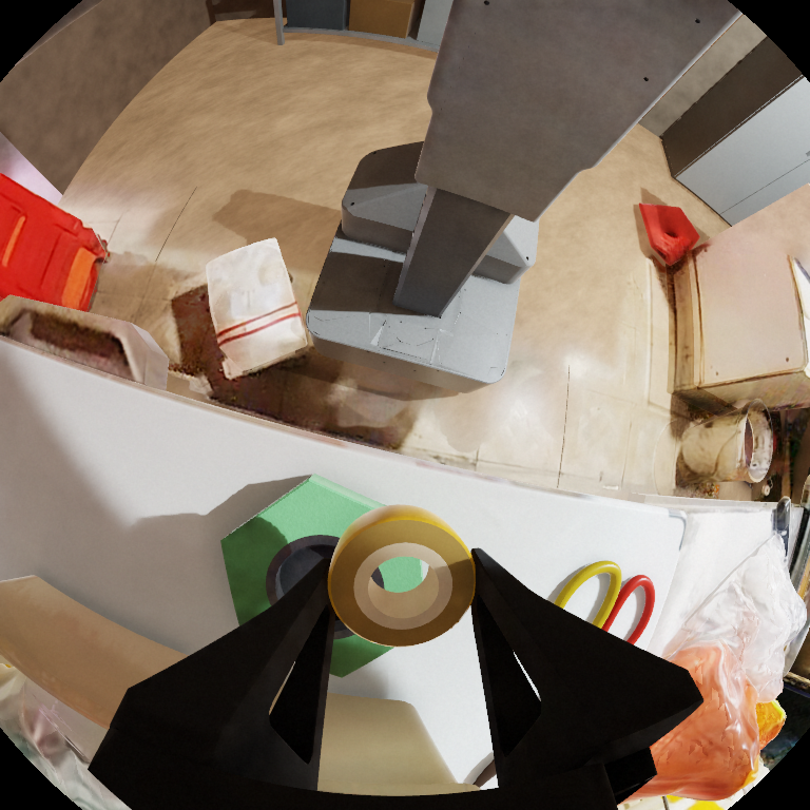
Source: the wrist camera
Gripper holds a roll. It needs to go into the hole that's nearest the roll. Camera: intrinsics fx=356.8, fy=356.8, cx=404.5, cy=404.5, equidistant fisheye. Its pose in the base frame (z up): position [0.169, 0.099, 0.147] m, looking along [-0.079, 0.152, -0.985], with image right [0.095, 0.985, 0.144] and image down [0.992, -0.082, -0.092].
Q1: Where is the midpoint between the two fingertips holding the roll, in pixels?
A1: x=401, y=569
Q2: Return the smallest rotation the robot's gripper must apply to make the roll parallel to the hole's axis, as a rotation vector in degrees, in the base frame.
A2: [-3, 0, 0]
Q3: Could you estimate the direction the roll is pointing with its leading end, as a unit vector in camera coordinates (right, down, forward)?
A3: [-0.09, 0.08, 0.99]
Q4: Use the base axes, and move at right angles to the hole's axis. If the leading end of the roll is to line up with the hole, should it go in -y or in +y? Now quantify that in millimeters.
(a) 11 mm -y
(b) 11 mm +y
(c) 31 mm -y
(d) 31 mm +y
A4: c
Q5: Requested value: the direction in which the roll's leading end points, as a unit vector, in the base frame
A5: [0.00, 0.05, -1.00]
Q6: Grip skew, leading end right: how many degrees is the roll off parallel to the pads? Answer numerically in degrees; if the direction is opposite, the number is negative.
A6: -4.6
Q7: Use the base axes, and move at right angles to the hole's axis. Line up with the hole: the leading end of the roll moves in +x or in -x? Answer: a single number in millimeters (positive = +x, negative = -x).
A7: 24
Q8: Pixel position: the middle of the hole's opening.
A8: x=324, y=590
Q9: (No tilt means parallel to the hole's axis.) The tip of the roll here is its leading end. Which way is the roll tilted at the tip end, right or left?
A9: Right
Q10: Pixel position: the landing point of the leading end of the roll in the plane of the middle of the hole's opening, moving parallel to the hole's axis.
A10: x=387, y=535
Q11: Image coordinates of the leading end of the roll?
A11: x=398, y=565
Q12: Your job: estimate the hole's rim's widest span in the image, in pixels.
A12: 100 px
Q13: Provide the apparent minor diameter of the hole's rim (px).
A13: 86 px
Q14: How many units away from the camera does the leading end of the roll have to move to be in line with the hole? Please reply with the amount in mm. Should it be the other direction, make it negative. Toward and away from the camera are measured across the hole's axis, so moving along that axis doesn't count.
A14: 26
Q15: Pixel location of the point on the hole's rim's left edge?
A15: x=275, y=588
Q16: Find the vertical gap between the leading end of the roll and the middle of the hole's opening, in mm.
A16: 39 mm
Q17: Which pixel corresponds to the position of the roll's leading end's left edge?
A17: x=333, y=566
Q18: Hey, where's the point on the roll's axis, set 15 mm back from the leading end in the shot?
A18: x=402, y=583
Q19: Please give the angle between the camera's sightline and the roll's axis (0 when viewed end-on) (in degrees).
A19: 21.4°
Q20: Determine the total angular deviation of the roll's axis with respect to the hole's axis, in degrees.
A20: 3.1°
